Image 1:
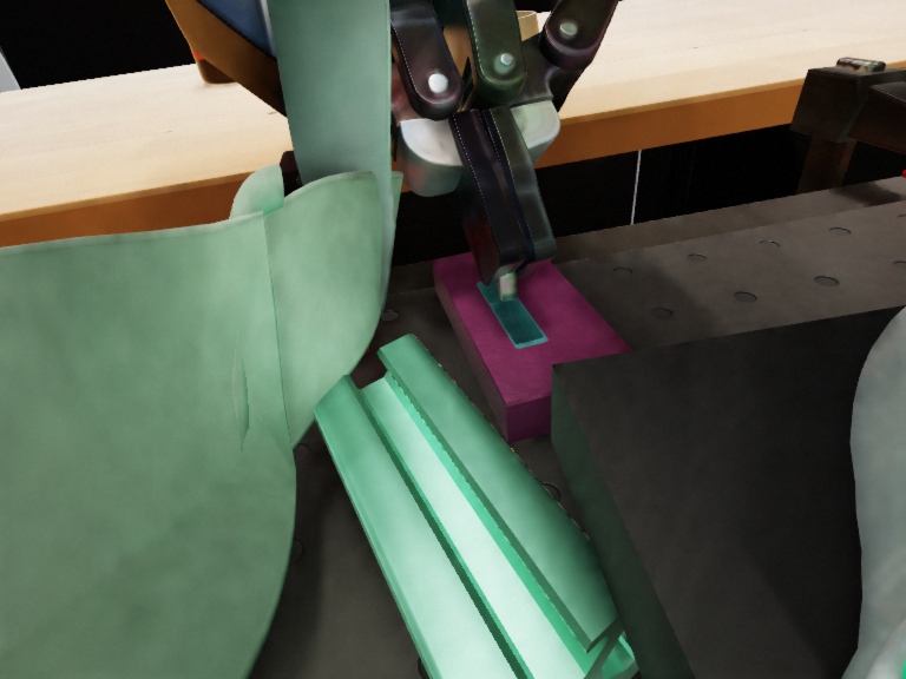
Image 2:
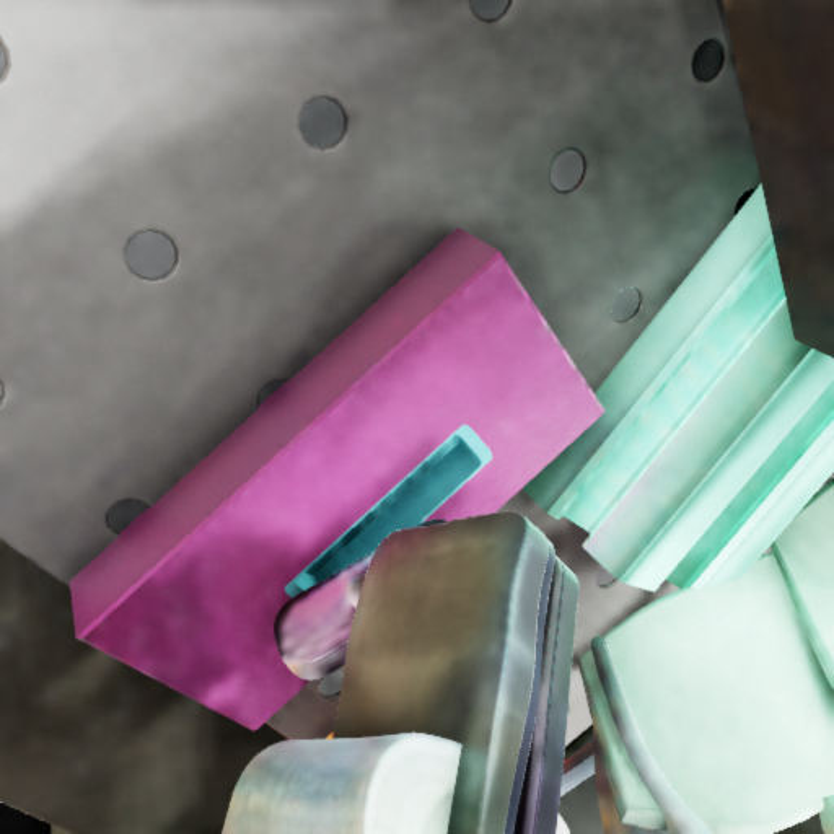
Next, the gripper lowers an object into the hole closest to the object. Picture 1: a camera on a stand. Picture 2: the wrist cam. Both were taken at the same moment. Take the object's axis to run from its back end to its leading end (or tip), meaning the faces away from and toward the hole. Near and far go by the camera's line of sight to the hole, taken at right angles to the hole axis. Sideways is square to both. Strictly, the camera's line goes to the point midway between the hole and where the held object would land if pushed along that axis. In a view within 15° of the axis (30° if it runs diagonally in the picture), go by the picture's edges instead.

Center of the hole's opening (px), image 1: (508, 309)
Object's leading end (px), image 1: (503, 283)
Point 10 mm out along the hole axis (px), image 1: (507, 276)
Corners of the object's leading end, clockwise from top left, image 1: (491, 265), (506, 263), (518, 303), (501, 305)
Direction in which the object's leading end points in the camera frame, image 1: [0.11, 0.85, 0.52]
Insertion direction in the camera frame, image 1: [0.11, 0.80, 0.59]
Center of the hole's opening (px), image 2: (390, 521)
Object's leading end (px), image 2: (362, 568)
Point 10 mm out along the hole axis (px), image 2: (420, 564)
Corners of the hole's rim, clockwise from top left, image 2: (293, 582), (457, 432), (484, 462), (326, 606)
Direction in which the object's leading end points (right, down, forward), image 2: [-0.34, -0.49, 0.80]
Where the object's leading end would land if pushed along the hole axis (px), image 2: (351, 549)
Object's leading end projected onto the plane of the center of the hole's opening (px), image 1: (504, 296)
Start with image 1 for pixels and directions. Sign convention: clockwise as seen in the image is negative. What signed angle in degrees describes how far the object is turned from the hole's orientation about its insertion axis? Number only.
-12
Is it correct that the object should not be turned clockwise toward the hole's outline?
Yes
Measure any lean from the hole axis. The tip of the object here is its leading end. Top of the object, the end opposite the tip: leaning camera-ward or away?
Away
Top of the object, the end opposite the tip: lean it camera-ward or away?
Camera-ward
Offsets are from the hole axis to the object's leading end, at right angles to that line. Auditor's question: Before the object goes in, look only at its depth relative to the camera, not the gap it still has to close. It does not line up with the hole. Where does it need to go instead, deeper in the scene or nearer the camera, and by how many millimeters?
Nearer the camera, 6.6 mm
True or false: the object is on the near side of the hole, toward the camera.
False
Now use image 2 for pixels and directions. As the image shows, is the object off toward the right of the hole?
No
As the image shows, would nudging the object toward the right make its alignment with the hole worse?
No
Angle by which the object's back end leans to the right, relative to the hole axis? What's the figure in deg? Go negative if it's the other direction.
-5
